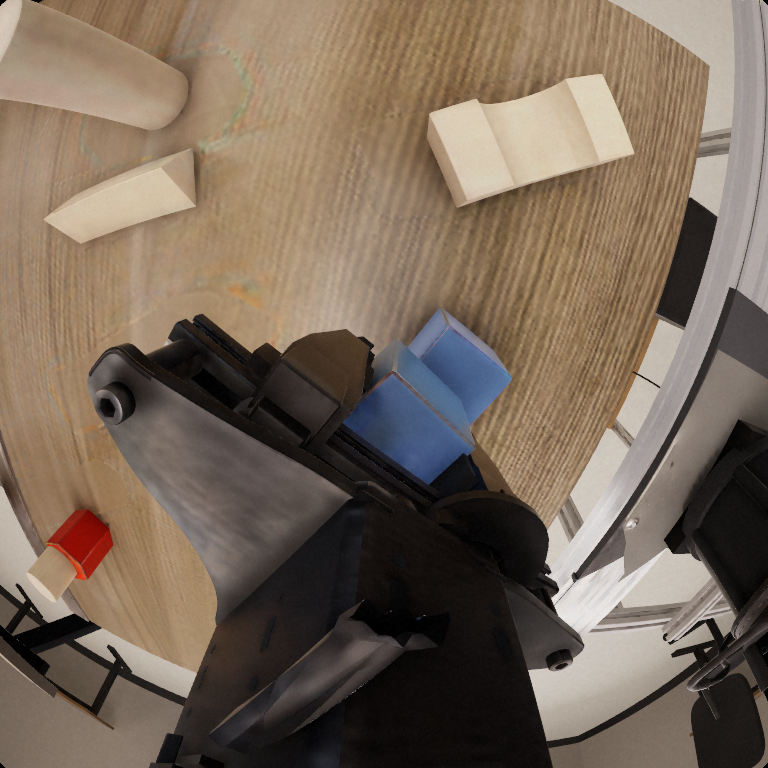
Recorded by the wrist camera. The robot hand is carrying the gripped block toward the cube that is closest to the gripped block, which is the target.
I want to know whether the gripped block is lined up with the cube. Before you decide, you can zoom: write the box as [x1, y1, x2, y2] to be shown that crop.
[220, 270, 550, 600]
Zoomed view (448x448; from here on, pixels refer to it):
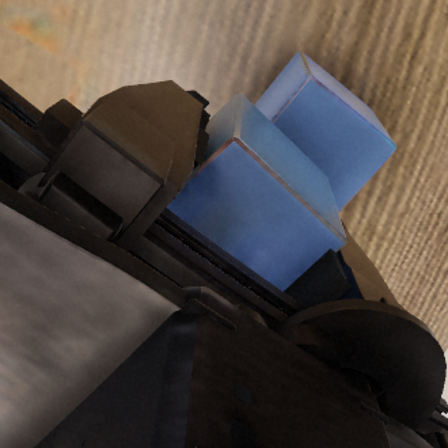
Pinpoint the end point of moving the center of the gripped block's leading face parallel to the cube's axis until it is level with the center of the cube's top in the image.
(239, 167)
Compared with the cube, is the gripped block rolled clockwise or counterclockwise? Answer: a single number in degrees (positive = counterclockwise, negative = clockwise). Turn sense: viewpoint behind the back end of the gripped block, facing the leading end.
-7
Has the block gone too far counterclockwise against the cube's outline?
No
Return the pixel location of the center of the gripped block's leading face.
(238, 176)
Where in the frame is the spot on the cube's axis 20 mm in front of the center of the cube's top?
(326, 199)
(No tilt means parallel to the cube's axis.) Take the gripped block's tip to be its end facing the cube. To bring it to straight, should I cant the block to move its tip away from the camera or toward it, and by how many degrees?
Tip toward the camera, 2°
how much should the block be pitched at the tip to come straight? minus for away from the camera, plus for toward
+2°
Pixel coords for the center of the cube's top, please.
(316, 160)
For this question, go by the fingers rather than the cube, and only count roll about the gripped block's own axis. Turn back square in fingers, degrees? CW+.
-5°
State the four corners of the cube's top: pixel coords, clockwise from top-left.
(309, 73), (402, 148), (320, 235), (228, 171)
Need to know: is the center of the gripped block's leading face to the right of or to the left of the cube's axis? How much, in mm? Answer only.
18.4 mm left
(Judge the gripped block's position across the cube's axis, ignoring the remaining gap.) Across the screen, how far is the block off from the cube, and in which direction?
18.4 mm to the left
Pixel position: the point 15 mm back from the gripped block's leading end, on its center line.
(236, 206)
